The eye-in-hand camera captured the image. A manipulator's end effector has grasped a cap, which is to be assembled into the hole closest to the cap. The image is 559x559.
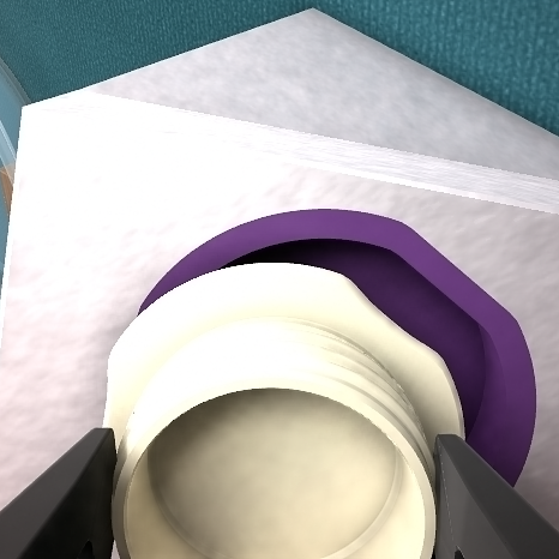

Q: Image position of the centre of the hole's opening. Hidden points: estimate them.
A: (322, 412)

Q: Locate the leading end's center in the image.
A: (274, 435)

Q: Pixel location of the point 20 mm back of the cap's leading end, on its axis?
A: (273, 514)

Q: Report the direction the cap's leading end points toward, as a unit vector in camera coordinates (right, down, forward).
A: [0.03, -0.20, 0.98]

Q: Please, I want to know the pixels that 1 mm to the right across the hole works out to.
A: 5.5

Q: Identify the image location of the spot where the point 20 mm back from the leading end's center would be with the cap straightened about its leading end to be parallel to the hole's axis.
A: (273, 515)

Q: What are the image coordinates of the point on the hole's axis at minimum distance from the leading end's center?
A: (324, 435)

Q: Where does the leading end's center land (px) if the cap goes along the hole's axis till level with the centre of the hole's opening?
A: (275, 413)

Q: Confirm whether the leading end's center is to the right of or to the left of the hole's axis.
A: left

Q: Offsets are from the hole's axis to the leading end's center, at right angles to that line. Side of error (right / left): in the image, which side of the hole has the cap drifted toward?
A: Left

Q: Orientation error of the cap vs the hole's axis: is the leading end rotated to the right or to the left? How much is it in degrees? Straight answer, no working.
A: 0°

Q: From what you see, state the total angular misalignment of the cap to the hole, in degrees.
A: 0°
